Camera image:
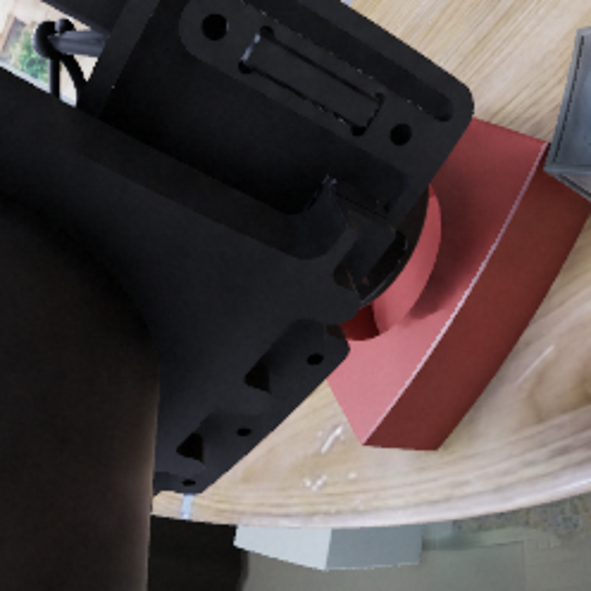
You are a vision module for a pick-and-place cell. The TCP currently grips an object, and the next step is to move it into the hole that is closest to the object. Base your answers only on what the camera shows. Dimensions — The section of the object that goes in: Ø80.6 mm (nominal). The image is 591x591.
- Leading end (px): [358, 220]
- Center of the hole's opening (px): [375, 253]
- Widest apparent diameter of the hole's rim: 180 px
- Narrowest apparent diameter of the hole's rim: 103 px
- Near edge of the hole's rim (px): [430, 275]
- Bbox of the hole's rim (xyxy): [322, 169, 440, 340]
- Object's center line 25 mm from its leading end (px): [310, 199]
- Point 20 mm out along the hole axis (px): [341, 240]
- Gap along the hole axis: 30 mm
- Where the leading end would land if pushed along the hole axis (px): [412, 241]
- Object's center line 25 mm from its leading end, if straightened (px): [307, 198]

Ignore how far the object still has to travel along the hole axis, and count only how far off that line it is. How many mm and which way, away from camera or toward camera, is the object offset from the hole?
23 mm toward the camera.

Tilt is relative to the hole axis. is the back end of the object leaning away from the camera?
no
